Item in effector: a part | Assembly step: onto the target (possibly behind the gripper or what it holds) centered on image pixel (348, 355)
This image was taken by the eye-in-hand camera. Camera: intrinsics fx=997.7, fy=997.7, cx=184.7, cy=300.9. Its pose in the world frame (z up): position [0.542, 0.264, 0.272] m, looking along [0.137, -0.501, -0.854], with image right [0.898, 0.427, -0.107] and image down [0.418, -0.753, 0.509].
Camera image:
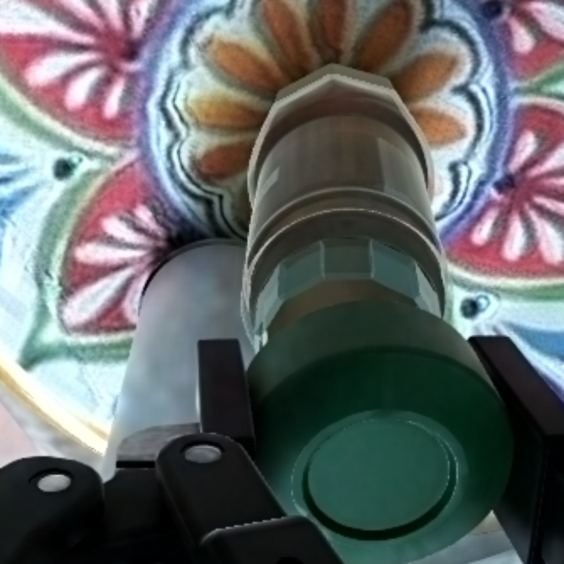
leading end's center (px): (360, 407)
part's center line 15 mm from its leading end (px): (375, 466)
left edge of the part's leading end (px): (236, 421)
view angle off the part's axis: 36°
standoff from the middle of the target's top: 21.3 mm
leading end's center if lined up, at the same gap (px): (353, 428)
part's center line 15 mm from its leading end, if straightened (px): (364, 468)
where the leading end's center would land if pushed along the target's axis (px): (355, 336)
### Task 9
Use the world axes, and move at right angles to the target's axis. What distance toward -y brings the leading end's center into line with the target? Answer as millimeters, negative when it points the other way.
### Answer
4.1
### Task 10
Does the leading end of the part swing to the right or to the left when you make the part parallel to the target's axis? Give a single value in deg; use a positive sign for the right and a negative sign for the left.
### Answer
6
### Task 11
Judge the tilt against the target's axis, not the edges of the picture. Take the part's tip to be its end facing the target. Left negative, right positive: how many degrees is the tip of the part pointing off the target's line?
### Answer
-6°
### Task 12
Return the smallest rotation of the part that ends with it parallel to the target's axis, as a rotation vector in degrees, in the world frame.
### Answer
[4, -5, 0]
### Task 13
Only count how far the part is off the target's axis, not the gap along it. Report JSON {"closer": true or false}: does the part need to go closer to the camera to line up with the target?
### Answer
{"closer": false}
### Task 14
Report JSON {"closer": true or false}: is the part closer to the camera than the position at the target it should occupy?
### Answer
{"closer": true}
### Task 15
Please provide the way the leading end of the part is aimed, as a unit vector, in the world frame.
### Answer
[-0.08, -0.08, -0.99]
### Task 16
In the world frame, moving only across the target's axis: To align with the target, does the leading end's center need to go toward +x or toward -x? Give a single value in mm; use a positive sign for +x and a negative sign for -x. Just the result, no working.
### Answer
1.1
